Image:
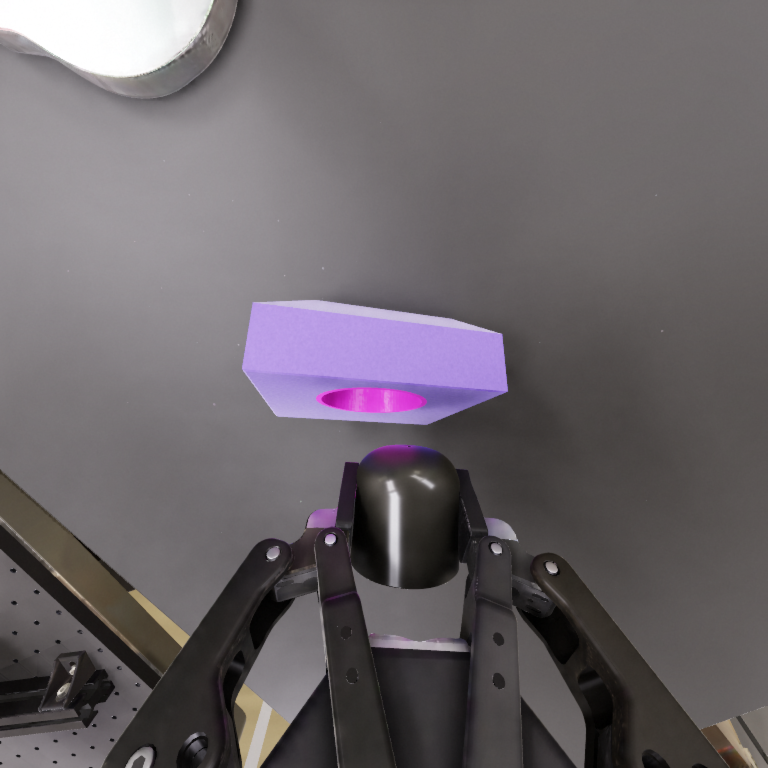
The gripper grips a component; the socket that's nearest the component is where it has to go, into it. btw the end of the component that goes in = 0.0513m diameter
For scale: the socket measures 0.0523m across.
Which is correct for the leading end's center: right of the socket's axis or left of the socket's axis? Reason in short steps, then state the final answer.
Leading end at [407, 446], socket at [371, 402]
Gap along the axis ≈ 22.4 mm
Pushed straight in, it lands at [407, 402]
Its miss has a component of 36.1 px right
Scale that way ≈ 1.91 px/mm
Offset = 36.1 / 1.91 = 18.9 mm
=> Right

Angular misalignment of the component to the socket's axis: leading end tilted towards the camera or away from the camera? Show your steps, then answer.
If it were straight, the component would be seen about 85° from end-on
It's seen about 96° from end-on
Its tail end leans 96 - 85 = 11° away from the camera, so its leading end points towards the camera
=> Towards

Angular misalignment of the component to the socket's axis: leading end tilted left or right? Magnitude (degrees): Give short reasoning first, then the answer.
Leading end at [407, 446]
50 mm back along its center line: [403, 550]
If it were straight, that would be at [408, 558]
The difference has a component of 3.1 px left
At about 2.14 px/mm, that's 3.1 / 2.14 = 1.4 mm
Its tail end leans asin(1.4 / 50) = 2° that way, so its leading end points right
=> Right, 2 degrees
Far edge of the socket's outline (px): [374, 411]
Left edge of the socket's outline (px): [322, 401]
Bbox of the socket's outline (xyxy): [321, 389, 421, 411]
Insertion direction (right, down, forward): [0.02, -0.96, 0.28]
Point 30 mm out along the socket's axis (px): [369, 461]
